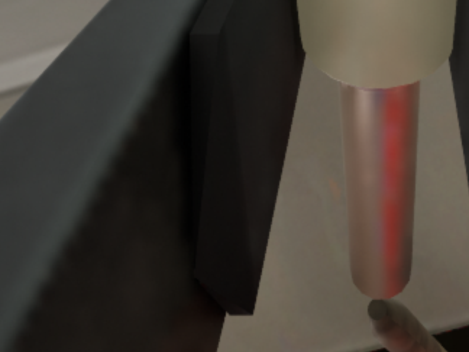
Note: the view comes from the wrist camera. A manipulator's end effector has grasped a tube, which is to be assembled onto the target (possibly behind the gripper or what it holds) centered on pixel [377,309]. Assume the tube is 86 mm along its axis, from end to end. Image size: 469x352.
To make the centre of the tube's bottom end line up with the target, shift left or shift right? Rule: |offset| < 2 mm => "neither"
left
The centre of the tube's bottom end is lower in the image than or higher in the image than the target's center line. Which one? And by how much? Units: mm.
5.5 mm higher
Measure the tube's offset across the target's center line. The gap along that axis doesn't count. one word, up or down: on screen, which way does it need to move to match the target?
down
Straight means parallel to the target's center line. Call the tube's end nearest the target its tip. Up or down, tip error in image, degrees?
Down 11.9°
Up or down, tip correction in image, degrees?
Up 11.9°
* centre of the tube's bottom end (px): (380, 267)
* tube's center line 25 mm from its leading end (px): (380, 196)
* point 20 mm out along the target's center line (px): (351, 283)
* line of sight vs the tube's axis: 26.4°
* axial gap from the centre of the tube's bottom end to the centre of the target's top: 7.8 mm
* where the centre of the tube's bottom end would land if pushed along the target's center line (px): (389, 278)
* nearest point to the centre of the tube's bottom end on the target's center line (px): (367, 299)
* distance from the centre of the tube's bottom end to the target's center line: 6.1 mm
